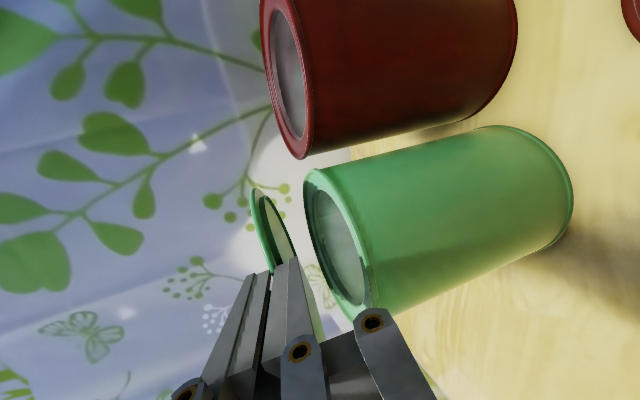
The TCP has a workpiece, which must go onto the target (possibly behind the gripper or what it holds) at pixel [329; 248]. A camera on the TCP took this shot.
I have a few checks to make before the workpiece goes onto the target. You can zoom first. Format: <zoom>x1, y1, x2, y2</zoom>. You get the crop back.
<zoom>170, 80, 470, 380</zoom>
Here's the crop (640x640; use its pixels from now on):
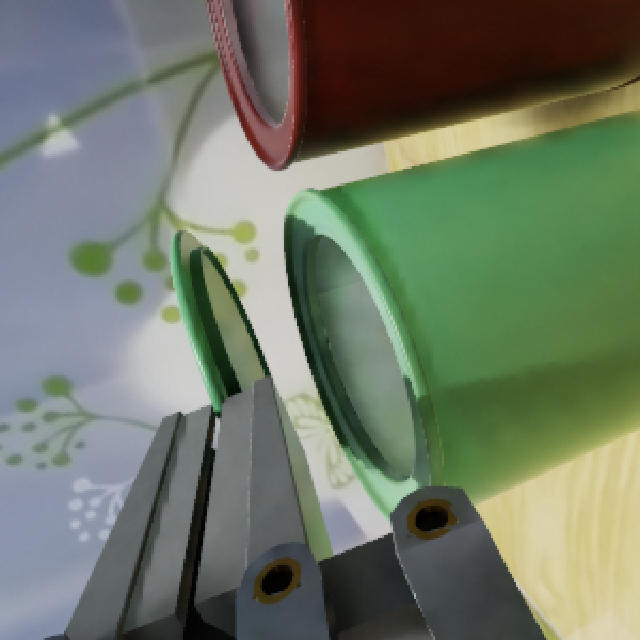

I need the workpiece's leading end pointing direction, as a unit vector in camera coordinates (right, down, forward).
[0.92, -0.38, 0.06]

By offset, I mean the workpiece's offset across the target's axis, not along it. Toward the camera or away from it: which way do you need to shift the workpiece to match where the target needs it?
Toward

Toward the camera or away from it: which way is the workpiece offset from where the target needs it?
Away

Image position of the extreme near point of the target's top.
[402, 344]

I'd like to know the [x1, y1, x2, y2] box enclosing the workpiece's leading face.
[201, 246, 296, 478]

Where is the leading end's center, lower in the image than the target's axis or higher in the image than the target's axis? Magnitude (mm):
higher, 9.0 mm

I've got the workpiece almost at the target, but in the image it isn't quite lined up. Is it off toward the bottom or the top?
top

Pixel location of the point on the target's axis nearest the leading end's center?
[263, 385]

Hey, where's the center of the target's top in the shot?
[340, 358]

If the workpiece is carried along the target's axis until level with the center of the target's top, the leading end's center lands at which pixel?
[323, 333]

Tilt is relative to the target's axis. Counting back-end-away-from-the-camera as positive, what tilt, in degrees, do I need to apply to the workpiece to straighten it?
-13 degrees

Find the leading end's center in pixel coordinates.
[250, 357]
